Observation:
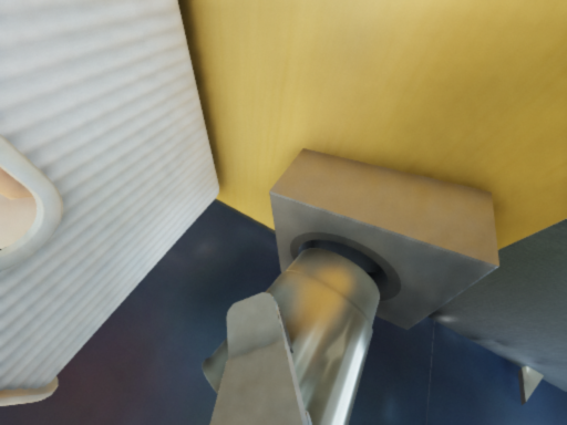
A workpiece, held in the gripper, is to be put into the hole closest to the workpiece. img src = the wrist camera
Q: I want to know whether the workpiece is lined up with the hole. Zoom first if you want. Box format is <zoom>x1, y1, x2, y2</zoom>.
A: <zoom>260, 185, 500, 425</zoom>
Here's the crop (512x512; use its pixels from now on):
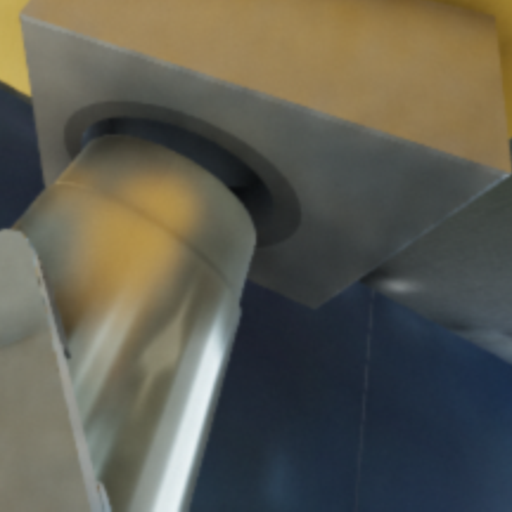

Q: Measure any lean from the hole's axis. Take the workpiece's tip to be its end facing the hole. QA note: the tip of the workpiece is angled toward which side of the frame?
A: Right

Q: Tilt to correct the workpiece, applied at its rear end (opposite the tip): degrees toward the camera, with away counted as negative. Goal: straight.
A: 2°

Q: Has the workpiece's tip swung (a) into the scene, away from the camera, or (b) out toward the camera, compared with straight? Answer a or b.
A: b
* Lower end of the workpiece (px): (165, 191)
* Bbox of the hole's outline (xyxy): [81, 116, 274, 236]
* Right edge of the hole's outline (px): (269, 224)
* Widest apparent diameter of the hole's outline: 206 px
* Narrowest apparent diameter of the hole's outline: 94 px
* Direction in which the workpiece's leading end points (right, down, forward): [0.56, -0.67, 0.49]
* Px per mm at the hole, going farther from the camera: 1.8
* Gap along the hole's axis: 3.5 mm
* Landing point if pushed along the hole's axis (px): (169, 180)
